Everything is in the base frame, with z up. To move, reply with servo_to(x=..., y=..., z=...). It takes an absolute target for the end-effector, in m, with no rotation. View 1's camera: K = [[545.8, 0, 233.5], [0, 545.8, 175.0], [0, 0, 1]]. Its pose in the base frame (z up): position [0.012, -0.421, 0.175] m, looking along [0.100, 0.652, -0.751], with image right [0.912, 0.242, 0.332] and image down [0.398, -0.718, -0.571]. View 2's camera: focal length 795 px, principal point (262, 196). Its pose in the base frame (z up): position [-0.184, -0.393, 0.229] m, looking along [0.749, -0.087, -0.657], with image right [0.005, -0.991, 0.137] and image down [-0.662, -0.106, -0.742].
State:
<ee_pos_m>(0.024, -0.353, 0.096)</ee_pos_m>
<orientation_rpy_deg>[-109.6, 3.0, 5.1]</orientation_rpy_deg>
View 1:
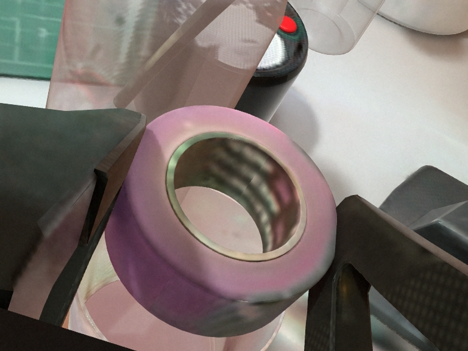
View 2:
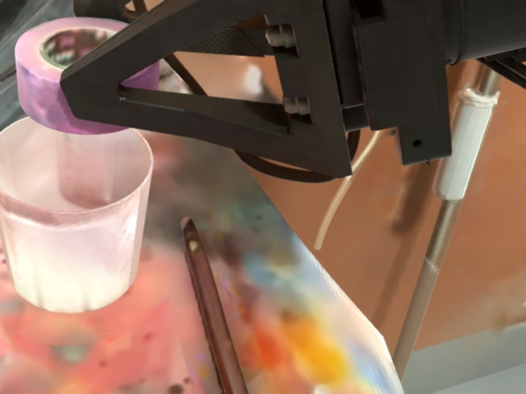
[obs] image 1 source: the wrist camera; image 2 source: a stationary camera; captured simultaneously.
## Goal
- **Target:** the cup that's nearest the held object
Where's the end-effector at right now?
(0.024, -0.353, 0.096)
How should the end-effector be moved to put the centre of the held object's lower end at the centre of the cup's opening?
servo_to(x=0.025, y=-0.346, z=0.070)
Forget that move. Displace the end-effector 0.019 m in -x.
servo_to(x=0.005, y=-0.353, z=0.096)
